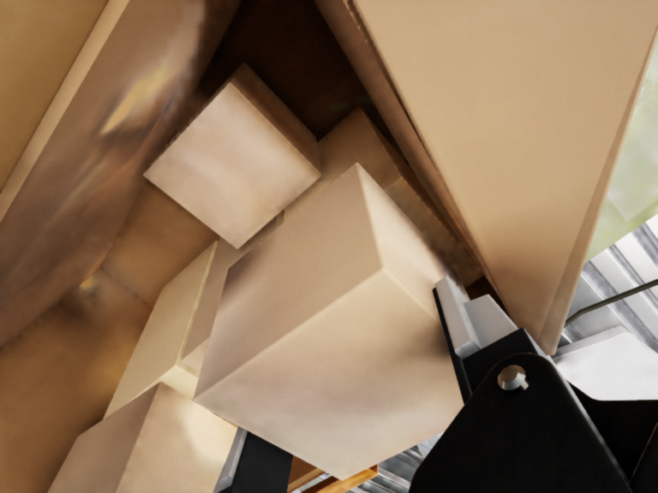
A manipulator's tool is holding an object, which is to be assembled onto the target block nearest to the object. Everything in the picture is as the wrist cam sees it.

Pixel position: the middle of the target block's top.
(384, 274)

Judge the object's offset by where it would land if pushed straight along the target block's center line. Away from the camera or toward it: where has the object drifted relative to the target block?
Toward it

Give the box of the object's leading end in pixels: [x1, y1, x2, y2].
[227, 160, 454, 346]

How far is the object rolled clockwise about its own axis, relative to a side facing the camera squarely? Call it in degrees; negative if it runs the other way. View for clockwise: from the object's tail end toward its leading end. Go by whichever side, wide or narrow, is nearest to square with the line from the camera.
-35

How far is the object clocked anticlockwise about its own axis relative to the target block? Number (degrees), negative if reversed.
1

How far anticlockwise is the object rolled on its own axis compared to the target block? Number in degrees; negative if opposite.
1

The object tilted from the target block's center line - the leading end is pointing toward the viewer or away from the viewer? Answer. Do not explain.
Toward

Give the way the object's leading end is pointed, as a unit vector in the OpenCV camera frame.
[-0.04, -0.56, 0.83]

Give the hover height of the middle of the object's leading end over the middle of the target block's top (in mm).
2.0 mm

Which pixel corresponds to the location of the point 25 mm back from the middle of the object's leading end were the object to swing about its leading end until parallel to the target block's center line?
(351, 313)

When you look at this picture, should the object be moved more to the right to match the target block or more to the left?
right

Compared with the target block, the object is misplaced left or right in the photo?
Left

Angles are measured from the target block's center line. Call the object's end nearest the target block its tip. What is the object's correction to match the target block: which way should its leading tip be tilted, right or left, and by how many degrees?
Left, 2 degrees

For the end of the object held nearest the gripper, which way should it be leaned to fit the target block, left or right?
right

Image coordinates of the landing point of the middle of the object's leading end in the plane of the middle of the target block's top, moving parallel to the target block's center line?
(342, 265)

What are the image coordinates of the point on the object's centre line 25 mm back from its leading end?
(348, 316)

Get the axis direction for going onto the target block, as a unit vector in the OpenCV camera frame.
[-0.07, -0.52, 0.85]

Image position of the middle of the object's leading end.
(343, 268)
